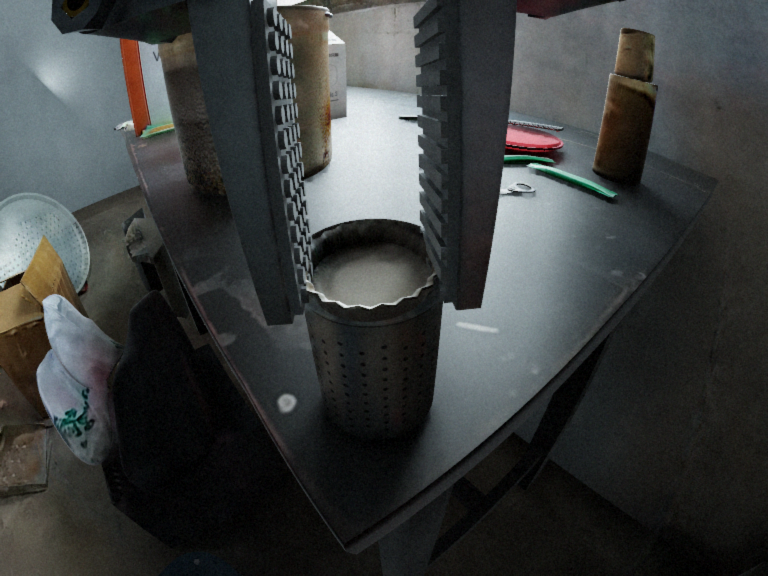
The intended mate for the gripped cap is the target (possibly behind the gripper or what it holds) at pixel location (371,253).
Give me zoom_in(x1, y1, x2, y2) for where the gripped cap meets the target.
zoom_in(180, 130, 560, 510)
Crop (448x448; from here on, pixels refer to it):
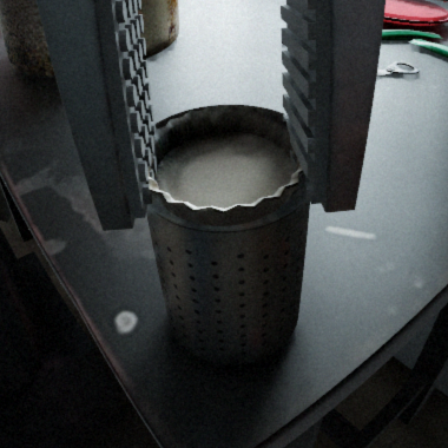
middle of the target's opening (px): [225, 145]
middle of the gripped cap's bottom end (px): [224, 177]
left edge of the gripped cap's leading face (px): [152, 181]
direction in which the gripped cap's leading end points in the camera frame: [0.03, 0.75, 0.66]
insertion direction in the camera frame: [0.02, 0.81, 0.59]
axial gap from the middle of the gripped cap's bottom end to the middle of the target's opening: 1.3 mm
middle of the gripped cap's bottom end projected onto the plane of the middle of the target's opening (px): [225, 183]
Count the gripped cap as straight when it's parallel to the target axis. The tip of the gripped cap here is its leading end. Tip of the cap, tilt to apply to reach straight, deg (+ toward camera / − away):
5°
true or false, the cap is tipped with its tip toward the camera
false
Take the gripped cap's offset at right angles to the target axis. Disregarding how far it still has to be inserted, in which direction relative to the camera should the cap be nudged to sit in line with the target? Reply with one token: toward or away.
away
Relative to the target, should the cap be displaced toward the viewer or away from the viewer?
Away from the viewer
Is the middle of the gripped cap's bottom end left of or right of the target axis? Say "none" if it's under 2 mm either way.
none
